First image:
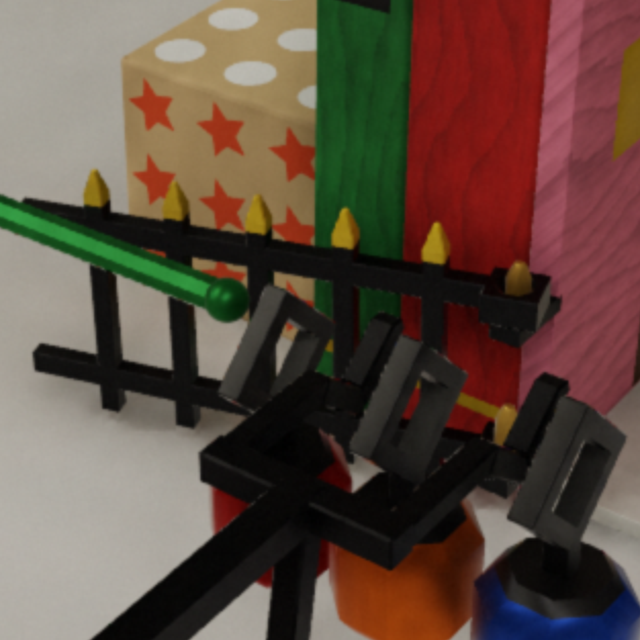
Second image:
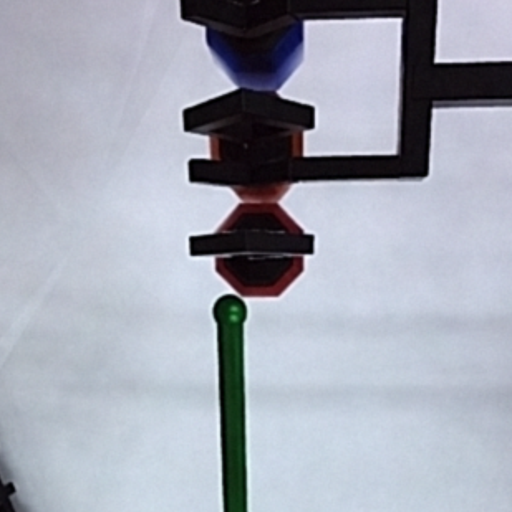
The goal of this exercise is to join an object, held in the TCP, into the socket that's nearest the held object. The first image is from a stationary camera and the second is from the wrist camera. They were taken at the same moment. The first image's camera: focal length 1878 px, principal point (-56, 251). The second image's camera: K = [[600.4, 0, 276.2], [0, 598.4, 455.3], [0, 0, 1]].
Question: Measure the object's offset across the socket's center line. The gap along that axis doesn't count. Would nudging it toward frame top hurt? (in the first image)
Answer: Yes

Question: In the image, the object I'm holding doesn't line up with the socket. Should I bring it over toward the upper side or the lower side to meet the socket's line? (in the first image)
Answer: lower

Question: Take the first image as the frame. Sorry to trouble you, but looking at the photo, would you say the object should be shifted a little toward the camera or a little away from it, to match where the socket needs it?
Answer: toward

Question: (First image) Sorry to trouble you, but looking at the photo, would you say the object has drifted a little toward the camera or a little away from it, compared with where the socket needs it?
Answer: away
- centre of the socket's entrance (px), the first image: (397, 406)
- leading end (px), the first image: (245, 307)
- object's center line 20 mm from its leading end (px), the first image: (114, 255)
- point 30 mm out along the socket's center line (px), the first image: (179, 317)
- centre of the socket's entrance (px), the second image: (249, 130)
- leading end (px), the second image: (229, 293)
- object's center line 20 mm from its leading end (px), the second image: (233, 422)
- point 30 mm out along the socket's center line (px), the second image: (253, 340)
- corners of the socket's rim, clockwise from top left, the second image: (207, 131), (245, 119), (290, 129), (252, 139)
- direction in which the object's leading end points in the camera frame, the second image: [-0.01, -0.96, -0.28]
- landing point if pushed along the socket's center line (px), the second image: (223, 126)
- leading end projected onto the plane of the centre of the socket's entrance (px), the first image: (415, 374)
